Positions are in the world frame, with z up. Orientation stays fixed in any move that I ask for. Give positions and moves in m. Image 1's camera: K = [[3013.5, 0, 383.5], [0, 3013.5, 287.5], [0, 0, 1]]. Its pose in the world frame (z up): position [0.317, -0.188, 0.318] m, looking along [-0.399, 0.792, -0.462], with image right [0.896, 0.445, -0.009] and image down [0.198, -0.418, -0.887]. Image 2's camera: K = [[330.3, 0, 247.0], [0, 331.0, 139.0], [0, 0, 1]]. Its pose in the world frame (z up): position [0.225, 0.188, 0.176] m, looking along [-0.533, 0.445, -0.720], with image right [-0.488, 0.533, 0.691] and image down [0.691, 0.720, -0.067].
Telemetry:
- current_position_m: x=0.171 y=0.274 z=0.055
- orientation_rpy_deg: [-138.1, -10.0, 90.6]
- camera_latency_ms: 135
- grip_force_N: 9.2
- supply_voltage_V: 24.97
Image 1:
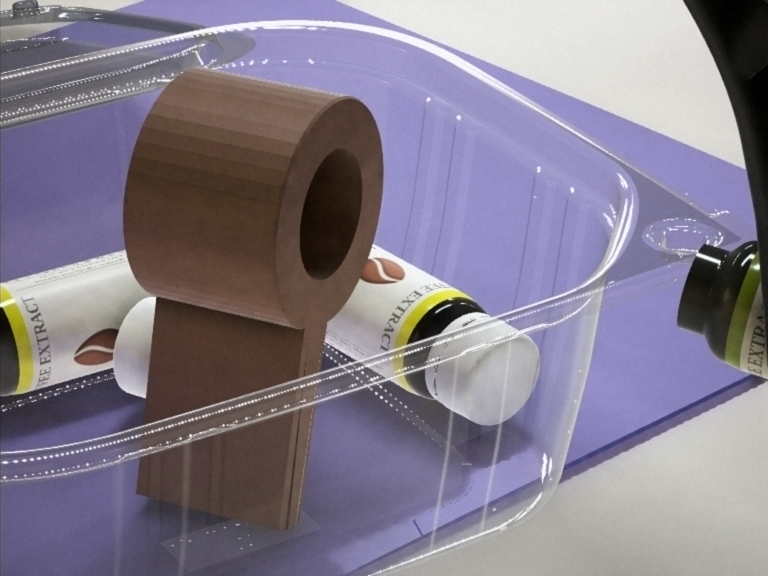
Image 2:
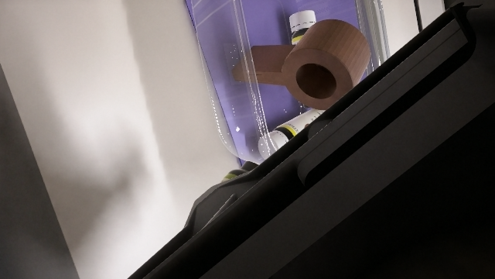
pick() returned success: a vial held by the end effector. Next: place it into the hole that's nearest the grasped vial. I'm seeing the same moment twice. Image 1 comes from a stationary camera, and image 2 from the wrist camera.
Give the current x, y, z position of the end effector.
x=0.171 y=0.274 z=0.055

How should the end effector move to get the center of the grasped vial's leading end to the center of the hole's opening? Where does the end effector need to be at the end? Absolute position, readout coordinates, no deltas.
x=0.096 y=0.275 z=0.053
